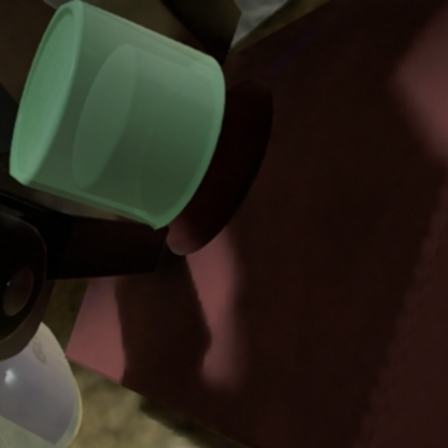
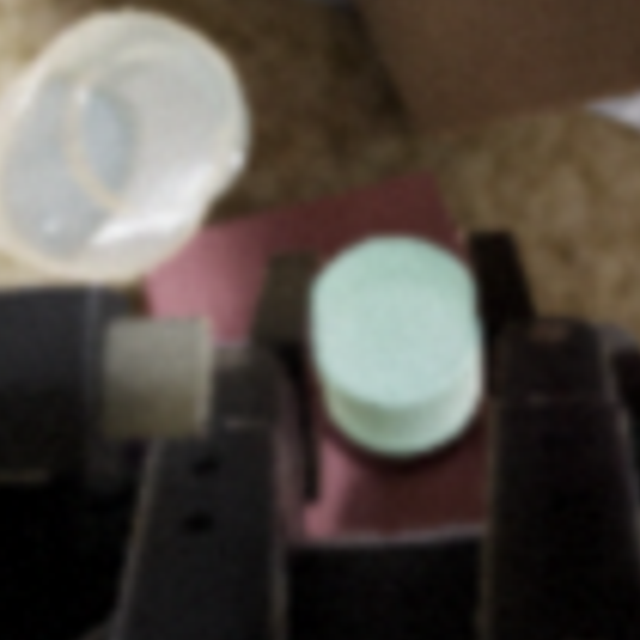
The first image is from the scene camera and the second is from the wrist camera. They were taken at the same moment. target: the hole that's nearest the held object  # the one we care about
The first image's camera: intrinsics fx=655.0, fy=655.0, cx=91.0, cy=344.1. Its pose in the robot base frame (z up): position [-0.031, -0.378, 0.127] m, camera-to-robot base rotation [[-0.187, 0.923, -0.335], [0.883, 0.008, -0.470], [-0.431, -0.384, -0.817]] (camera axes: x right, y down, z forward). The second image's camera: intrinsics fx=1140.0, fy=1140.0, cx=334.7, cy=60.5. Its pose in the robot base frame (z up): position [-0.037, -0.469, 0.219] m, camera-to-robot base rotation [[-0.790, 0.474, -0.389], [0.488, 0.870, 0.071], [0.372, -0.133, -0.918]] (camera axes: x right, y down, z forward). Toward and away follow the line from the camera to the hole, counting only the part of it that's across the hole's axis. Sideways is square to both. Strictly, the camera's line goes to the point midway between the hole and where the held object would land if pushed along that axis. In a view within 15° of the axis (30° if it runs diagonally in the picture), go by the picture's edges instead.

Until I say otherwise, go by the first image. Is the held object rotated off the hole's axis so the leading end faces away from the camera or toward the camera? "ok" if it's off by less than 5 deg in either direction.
ok

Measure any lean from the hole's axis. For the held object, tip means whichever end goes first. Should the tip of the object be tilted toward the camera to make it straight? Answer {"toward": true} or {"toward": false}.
{"toward": true}

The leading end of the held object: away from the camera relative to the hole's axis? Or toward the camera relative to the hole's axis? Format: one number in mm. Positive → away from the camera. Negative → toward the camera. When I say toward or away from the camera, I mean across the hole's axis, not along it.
-0.2

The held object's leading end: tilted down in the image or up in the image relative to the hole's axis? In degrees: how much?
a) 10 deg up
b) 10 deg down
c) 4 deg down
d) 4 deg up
d

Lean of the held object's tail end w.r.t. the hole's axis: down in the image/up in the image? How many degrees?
down, 4 deg

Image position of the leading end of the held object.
(176, 146)

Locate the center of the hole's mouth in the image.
(212, 168)

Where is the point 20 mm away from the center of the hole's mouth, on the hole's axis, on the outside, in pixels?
(88, 110)

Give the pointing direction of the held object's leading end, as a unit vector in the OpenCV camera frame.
[0.91, 0.20, 0.37]

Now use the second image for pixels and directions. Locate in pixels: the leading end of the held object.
(401, 373)

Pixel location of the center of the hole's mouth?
(396, 390)

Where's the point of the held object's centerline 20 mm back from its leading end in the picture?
(392, 318)

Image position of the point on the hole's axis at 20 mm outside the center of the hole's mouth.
(398, 331)

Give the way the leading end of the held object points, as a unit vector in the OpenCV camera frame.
[0.10, 0.60, 0.79]

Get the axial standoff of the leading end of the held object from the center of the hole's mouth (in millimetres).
6.6 mm

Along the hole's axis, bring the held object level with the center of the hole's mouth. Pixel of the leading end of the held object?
(400, 392)

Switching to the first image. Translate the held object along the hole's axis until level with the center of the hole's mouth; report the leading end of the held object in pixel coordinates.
(215, 164)
